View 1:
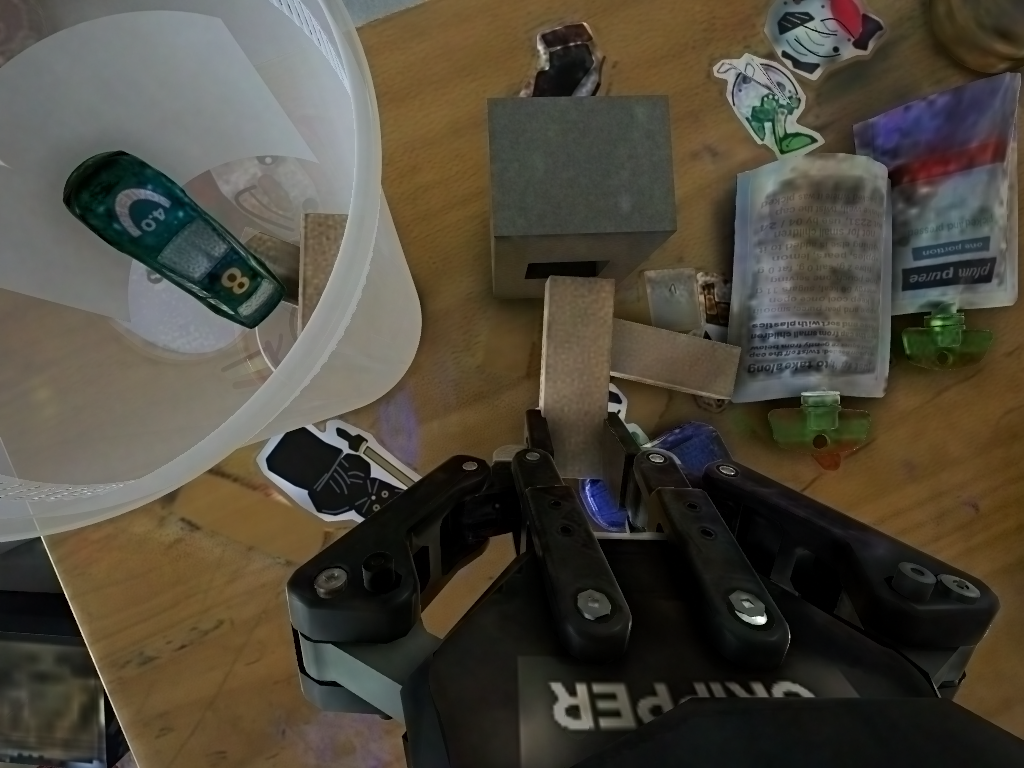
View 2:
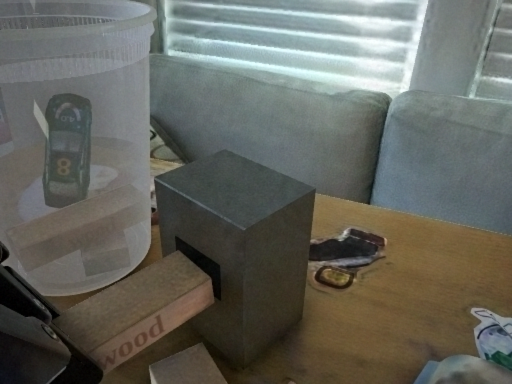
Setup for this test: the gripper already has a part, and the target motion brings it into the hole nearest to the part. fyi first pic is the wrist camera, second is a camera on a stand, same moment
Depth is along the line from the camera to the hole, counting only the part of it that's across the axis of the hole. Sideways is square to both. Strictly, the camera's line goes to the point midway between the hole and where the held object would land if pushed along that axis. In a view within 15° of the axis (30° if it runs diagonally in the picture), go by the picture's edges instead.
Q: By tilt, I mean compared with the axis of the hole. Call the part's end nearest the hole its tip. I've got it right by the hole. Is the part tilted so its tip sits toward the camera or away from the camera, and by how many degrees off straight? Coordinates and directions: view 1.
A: Tip toward the camera, 3°
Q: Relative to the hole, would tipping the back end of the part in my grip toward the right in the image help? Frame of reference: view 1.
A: Yes
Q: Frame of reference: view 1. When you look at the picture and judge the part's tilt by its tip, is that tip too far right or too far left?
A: The tip is too far right.
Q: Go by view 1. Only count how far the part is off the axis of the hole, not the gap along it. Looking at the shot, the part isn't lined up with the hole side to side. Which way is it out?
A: Right
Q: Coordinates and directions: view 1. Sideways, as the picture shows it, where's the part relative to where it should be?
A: Too far right
